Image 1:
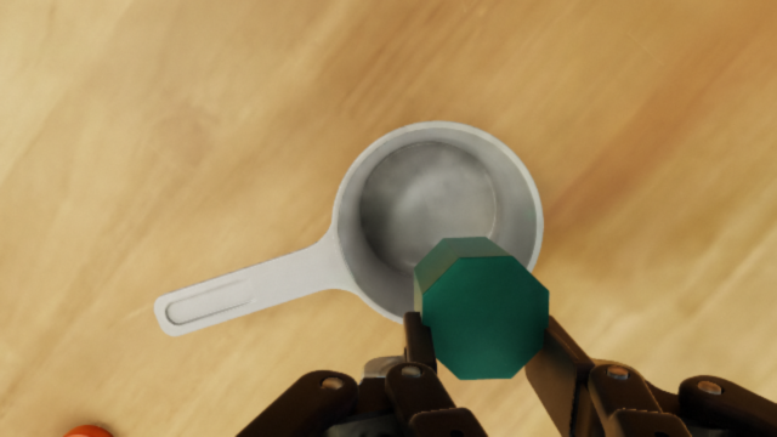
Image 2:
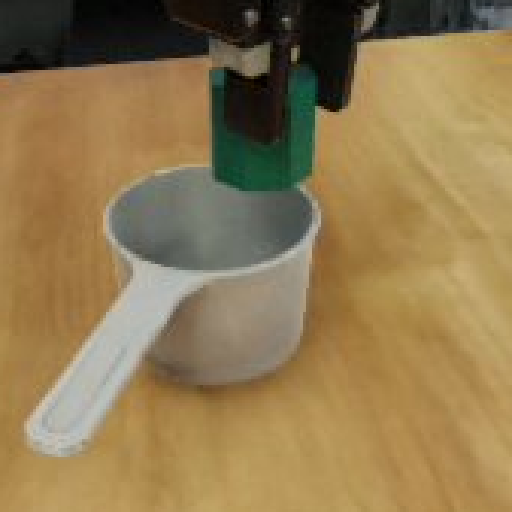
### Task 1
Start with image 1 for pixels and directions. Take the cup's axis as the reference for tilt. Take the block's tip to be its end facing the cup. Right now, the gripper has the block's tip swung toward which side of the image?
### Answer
Left
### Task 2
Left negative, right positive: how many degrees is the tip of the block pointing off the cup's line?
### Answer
-2°
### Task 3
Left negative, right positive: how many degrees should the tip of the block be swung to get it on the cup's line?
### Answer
2°
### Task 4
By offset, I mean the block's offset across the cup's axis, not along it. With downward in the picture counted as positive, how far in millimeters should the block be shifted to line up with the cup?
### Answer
-18.5 mm
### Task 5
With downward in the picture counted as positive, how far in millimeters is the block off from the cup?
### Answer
+18.5 mm
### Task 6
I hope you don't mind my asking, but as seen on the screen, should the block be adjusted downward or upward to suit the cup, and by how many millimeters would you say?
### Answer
Upward, 18.5 mm
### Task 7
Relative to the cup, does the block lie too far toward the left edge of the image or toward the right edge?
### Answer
It lies too far toward the right edge.
